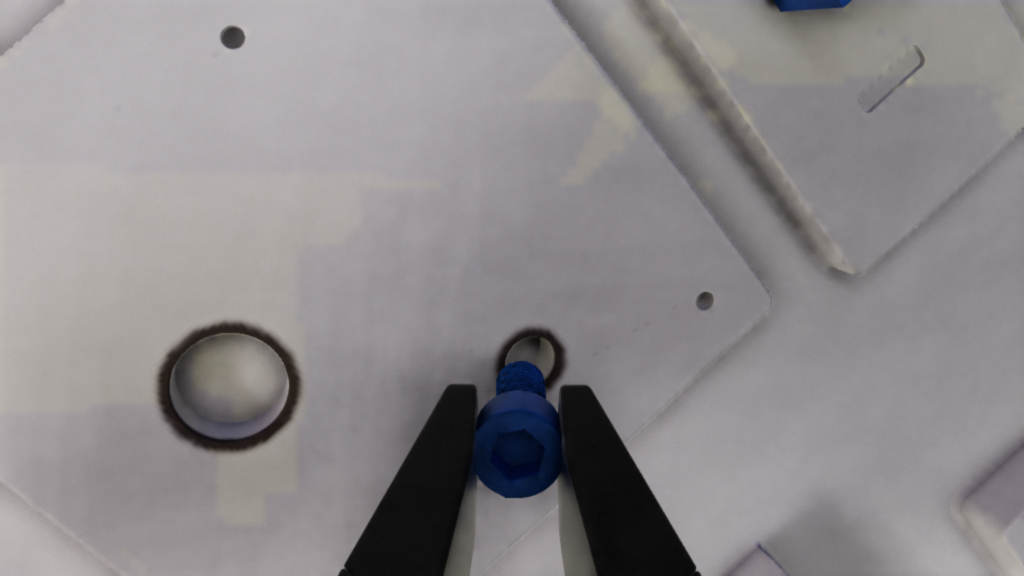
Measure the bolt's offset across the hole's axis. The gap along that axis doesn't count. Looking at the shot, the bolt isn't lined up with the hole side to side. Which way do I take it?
Right
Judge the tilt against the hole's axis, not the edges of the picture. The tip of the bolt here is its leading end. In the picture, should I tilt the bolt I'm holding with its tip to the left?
Yes
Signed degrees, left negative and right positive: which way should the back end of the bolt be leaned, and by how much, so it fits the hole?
+15.3°
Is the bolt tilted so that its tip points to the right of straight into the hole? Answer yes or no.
yes
